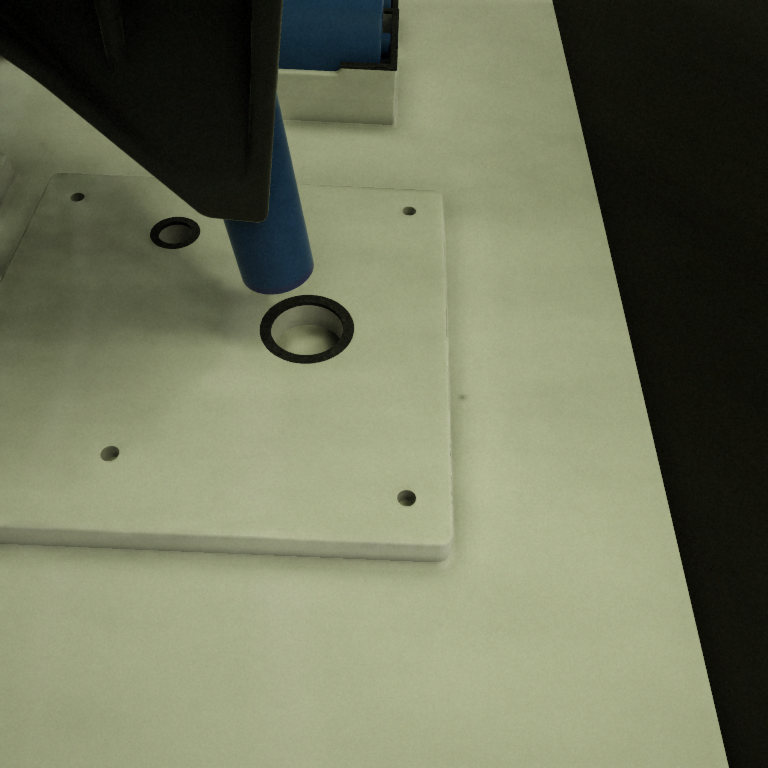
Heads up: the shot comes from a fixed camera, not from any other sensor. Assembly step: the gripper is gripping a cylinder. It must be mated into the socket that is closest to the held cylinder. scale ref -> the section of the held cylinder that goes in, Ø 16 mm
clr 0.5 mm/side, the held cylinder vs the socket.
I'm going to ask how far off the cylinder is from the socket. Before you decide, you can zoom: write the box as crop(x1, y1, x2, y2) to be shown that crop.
crop(170, 210, 380, 420)
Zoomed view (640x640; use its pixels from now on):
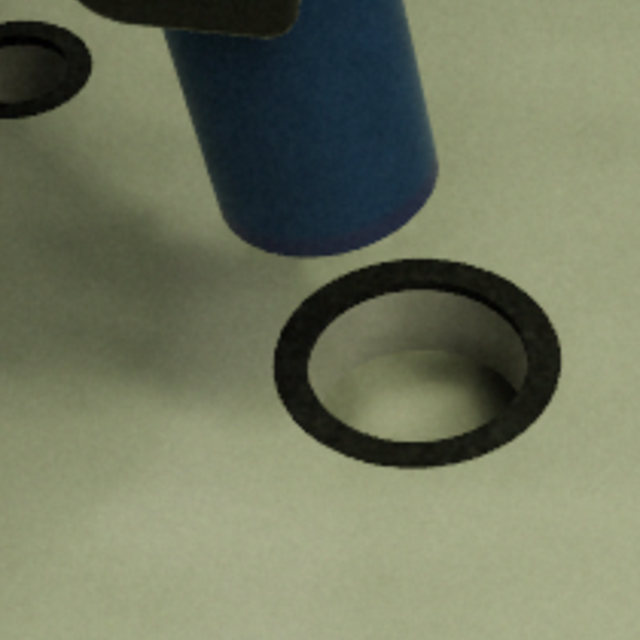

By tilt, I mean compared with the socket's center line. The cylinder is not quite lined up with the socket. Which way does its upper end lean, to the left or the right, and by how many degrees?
To the left, 8°

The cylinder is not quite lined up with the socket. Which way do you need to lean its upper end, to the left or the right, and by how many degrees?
To the right, 8°

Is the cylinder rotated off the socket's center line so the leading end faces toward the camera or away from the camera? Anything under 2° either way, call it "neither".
neither
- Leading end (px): [329, 183]
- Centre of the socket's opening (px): [417, 359]
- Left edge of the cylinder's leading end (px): [218, 201]
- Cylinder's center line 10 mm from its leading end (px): [299, 75]
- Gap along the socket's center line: 18.7 mm
